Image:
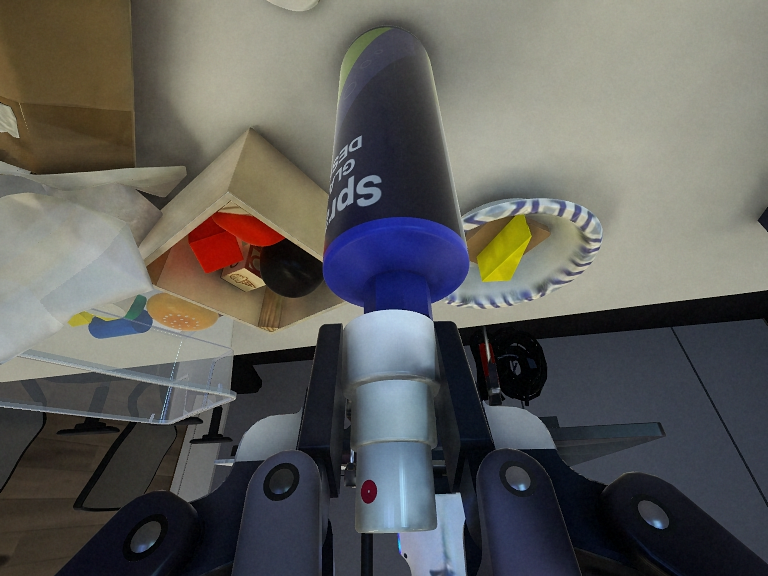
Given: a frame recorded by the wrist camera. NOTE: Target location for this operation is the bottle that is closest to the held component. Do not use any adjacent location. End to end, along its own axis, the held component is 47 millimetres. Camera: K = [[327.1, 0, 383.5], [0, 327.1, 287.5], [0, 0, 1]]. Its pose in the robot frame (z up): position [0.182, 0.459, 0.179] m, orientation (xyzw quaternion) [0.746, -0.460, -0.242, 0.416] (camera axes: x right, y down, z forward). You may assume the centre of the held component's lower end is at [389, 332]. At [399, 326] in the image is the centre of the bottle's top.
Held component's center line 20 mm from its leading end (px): [393, 401]
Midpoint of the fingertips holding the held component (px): [389, 347]
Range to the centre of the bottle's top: 10.5 cm
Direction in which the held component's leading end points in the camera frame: [-0.03, -0.82, 0.57]
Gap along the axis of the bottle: 4.9 mm
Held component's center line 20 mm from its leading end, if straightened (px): [392, 402]
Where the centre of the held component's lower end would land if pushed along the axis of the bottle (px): [389, 317]
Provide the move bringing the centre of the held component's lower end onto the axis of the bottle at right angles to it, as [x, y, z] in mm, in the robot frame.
[-3.7, -5.6, 0.0]
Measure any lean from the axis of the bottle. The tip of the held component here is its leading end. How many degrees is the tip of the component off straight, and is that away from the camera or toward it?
2°, away from the camera
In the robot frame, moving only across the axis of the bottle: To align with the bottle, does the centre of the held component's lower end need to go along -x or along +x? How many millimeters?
3.7 mm -x
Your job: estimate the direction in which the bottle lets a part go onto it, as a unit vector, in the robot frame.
[0.00, 0.00, -1.00]
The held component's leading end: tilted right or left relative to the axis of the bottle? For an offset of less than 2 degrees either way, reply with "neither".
neither
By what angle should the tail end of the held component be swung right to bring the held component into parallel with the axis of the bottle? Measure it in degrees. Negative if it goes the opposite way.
-1
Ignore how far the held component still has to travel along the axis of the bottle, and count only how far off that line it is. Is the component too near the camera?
Yes
